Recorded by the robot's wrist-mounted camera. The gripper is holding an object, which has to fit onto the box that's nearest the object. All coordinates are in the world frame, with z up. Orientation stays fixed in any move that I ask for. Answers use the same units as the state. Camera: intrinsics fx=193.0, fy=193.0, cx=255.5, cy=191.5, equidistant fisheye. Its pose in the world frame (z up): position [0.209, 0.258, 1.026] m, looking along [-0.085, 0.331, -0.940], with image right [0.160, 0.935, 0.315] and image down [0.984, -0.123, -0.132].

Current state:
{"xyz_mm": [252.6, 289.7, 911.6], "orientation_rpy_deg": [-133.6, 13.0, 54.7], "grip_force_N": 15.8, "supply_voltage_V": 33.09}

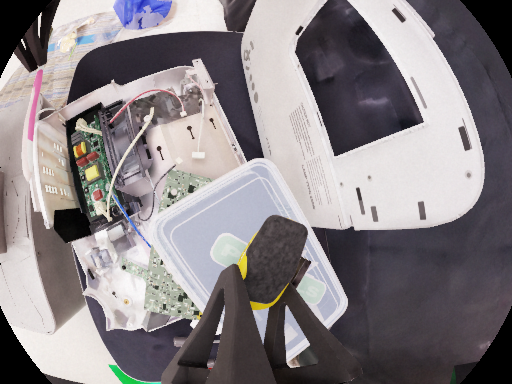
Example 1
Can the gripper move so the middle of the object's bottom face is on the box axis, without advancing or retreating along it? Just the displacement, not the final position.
[23.2, 7.9, 0.0]

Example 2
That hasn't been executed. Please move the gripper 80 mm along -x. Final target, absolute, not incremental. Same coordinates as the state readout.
[172.6, 289.7, 911.6]
